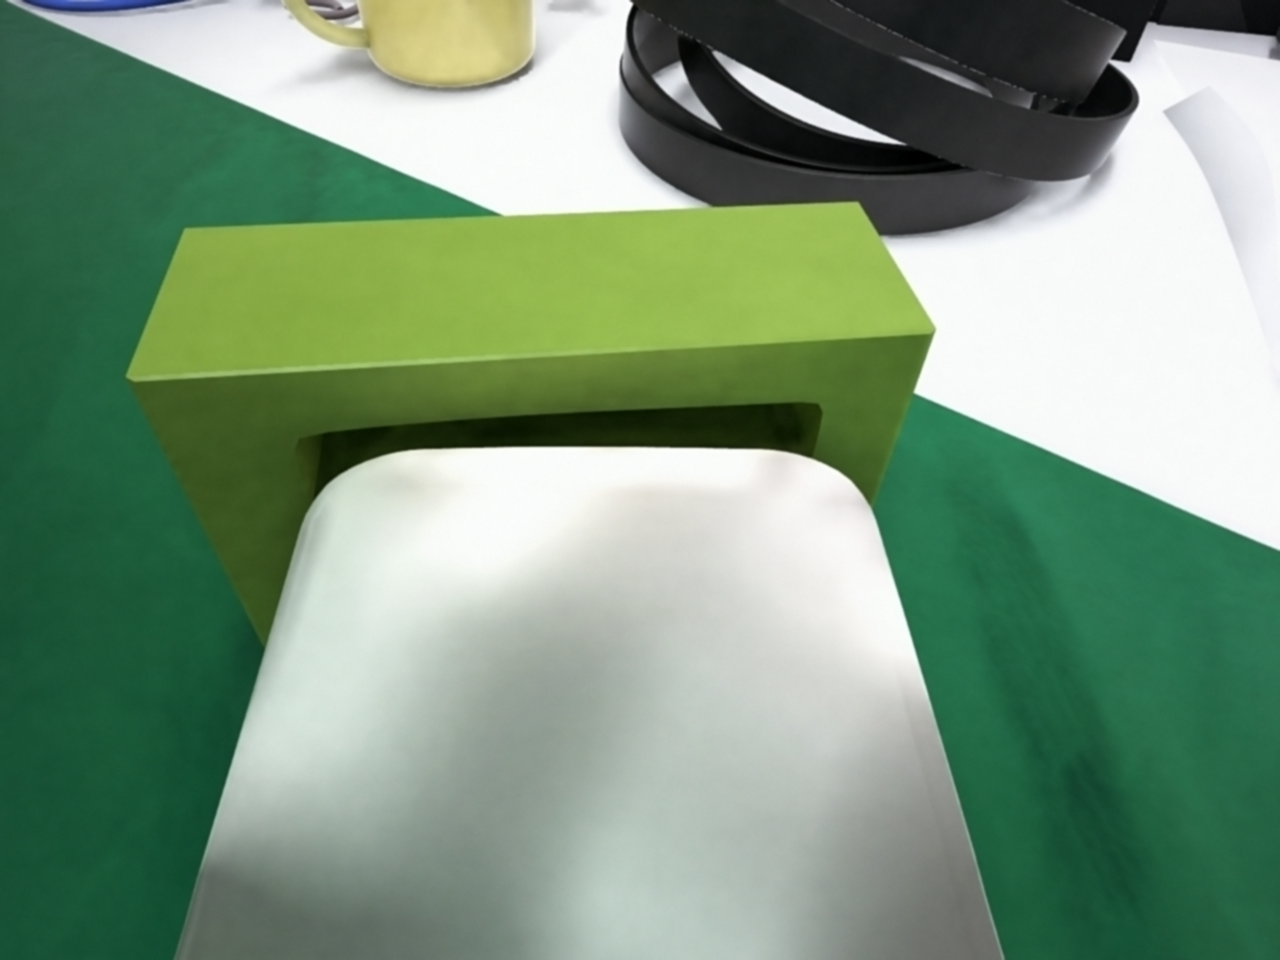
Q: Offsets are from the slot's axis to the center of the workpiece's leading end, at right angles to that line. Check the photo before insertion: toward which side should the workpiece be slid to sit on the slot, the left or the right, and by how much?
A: The left, 3 mm
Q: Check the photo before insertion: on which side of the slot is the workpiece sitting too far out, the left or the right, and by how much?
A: The right, 3 mm
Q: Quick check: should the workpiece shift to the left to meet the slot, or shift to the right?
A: It should shift to the left.
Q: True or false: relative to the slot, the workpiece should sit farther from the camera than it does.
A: True
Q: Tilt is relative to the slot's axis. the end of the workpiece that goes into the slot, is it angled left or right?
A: right
